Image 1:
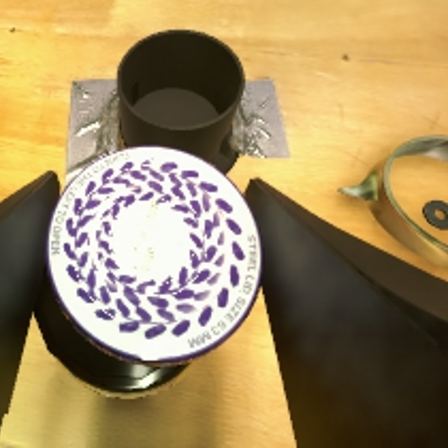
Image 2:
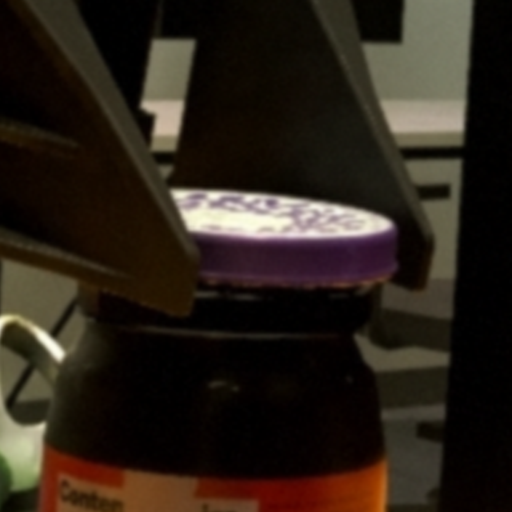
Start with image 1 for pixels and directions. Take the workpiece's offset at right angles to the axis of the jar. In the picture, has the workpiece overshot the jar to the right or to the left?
It has overshot to the right.
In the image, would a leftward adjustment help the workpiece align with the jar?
Yes
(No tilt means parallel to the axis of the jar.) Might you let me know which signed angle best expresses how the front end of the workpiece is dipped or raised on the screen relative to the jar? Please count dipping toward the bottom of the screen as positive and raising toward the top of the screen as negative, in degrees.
+2°
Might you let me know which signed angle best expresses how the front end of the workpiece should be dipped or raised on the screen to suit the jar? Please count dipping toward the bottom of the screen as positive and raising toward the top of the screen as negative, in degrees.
-2°
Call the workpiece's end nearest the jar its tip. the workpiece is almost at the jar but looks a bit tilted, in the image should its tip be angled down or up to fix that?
its tip should be angled up.
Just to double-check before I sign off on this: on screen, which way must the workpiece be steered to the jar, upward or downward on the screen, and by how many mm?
Downward, 9.2 mm
